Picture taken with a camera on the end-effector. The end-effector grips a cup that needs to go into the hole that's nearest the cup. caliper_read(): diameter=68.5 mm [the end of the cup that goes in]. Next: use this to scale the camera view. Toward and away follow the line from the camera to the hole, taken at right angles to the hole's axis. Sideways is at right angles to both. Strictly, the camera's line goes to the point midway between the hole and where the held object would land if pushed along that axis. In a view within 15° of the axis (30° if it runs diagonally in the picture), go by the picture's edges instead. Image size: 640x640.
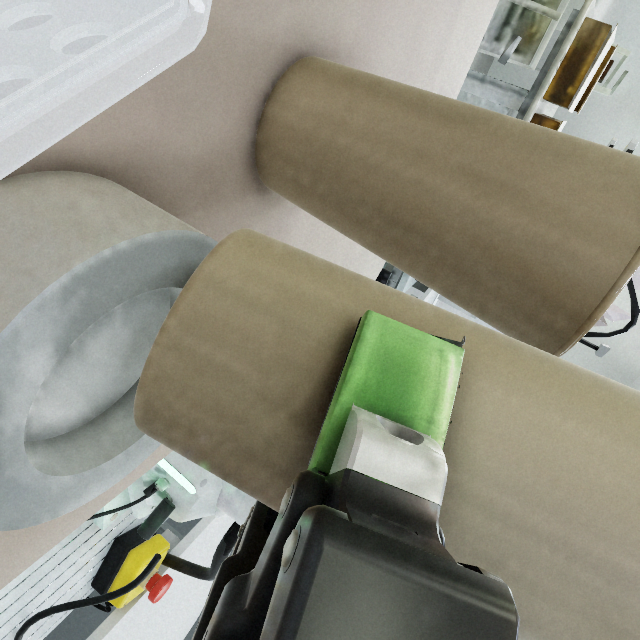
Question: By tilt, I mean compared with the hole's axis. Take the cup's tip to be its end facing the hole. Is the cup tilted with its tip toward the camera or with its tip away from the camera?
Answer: It's tilted 15° with its tip toward the camera.

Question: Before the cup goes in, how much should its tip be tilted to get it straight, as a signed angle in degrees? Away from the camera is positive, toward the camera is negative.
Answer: +15°

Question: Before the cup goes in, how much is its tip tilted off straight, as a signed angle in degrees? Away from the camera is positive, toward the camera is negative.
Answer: -15°

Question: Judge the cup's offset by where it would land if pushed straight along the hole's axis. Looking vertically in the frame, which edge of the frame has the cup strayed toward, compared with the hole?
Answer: The top edge

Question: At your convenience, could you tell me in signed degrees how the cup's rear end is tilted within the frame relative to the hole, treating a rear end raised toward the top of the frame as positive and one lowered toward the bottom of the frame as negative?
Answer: +9°

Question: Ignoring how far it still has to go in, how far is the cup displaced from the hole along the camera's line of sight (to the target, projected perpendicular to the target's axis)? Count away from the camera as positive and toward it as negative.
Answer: -16.1 mm

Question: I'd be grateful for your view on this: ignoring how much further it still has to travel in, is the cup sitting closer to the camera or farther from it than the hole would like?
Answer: closer

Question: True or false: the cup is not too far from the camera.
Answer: True
